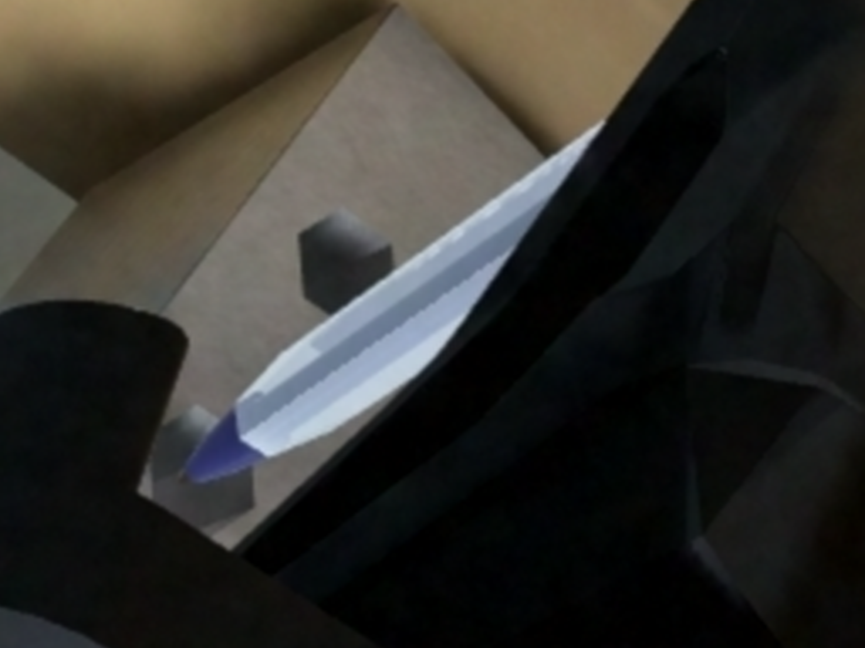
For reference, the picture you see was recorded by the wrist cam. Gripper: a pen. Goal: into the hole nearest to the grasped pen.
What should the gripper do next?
Tilt the pen's tail end 7 degrees down in the image and 3 degrees closer to the camera, pivoting on its leading end. Move the pen 2.2 mm farther from the camera. Then push it straight in.
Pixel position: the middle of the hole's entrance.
[202, 471]
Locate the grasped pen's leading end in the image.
[182, 479]
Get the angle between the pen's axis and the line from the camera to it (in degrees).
37 degrees
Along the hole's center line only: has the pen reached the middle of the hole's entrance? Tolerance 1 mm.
yes
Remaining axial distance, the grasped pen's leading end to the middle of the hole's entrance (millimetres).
0.2 mm
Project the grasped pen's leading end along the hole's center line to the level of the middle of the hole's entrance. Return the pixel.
[181, 480]
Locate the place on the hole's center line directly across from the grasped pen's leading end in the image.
[203, 471]
